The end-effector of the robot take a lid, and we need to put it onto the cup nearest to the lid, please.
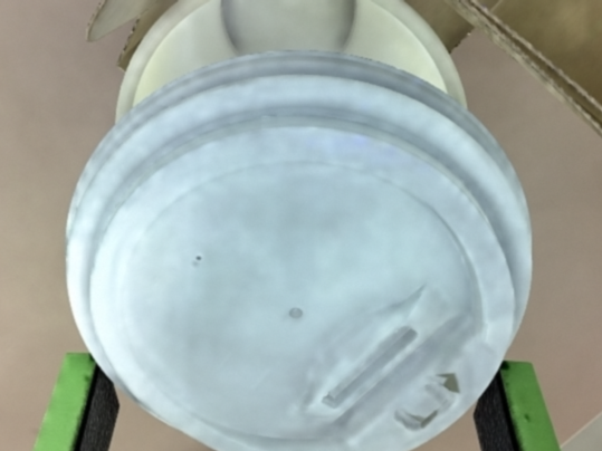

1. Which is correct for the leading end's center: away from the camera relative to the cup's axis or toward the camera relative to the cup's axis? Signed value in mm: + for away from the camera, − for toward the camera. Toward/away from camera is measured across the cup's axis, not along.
7.7
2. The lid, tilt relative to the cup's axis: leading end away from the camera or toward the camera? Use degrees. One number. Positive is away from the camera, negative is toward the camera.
0
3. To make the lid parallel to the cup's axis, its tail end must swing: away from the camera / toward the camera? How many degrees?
0°
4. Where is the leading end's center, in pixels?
x=295, y=281
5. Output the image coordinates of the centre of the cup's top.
x=292, y=155
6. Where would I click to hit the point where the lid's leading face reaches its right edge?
x=527, y=277
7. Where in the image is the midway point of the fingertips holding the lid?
x=296, y=344
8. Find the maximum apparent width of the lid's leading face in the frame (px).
464 px
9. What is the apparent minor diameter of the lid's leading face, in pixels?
383 px
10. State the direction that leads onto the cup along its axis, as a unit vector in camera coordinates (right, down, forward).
[0.02, -0.56, 0.83]
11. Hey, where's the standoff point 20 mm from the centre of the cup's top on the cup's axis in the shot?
x=293, y=192
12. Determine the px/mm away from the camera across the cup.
3.7
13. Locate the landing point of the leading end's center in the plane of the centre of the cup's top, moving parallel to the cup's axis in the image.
x=292, y=183
